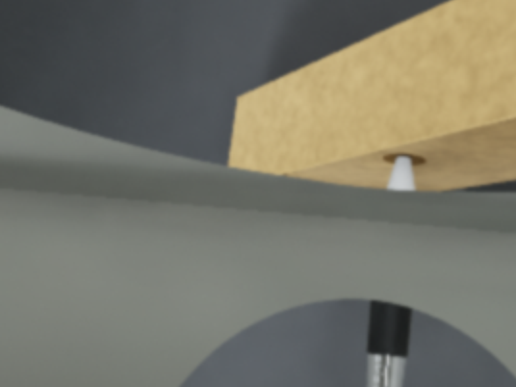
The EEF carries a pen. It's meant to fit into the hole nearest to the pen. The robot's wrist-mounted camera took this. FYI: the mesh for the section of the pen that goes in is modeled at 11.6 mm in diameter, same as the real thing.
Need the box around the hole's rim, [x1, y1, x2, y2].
[382, 153, 426, 165]
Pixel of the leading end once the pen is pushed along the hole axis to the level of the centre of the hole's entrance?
(403, 156)
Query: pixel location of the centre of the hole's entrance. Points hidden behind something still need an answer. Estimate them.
(404, 159)
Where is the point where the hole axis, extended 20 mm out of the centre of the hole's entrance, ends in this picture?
(398, 229)
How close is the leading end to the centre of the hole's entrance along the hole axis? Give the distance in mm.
0.3 mm
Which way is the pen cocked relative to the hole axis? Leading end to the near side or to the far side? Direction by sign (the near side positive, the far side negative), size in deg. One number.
1
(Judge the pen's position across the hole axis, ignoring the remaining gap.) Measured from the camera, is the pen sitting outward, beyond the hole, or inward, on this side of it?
Inward
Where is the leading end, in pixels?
(403, 157)
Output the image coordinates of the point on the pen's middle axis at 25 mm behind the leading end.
(396, 247)
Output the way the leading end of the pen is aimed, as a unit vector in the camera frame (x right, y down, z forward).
[0.10, -0.97, 0.21]
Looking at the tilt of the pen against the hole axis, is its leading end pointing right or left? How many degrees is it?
0°
